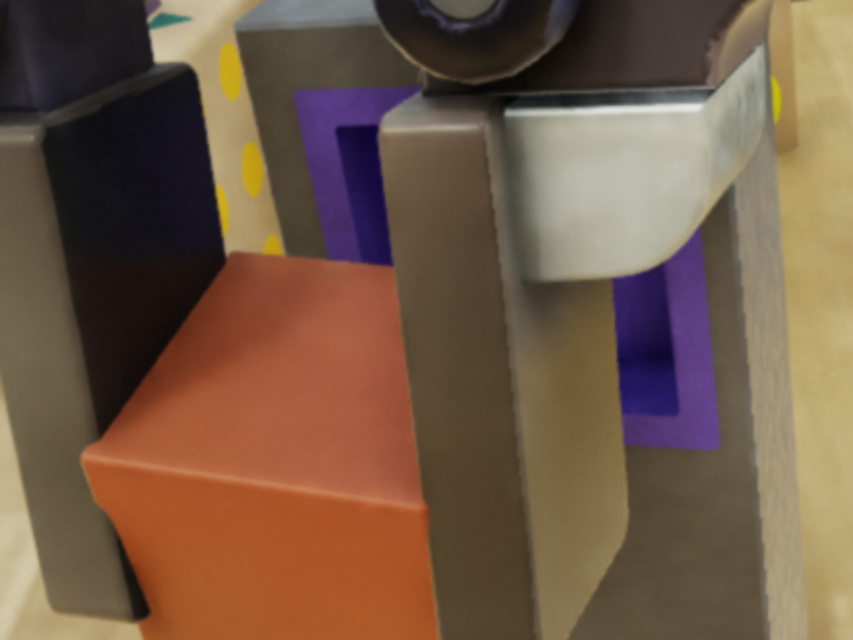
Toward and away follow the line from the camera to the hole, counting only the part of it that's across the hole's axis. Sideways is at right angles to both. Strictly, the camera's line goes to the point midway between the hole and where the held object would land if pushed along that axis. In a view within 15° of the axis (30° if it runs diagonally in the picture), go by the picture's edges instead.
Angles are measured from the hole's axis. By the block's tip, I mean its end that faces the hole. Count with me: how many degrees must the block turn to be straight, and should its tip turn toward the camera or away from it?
6 degrees, away from the camera.

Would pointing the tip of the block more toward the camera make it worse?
Yes

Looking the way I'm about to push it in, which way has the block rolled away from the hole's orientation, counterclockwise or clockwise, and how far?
Clockwise, 5°.

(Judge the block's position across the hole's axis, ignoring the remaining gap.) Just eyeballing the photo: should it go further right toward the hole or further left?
It should go further right.

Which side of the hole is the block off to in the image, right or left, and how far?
Left, 1.7 mm

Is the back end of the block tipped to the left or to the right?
right

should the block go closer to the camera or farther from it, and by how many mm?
farther from the camera, 2.0 mm

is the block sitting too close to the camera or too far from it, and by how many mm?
too close to the camera, 2.0 mm

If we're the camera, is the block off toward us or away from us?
toward us

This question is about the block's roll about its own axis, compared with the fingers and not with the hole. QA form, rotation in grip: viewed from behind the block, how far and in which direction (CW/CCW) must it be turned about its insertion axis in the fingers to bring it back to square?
5° CCW

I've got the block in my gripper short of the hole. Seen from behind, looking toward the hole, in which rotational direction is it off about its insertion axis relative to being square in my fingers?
Clockwise
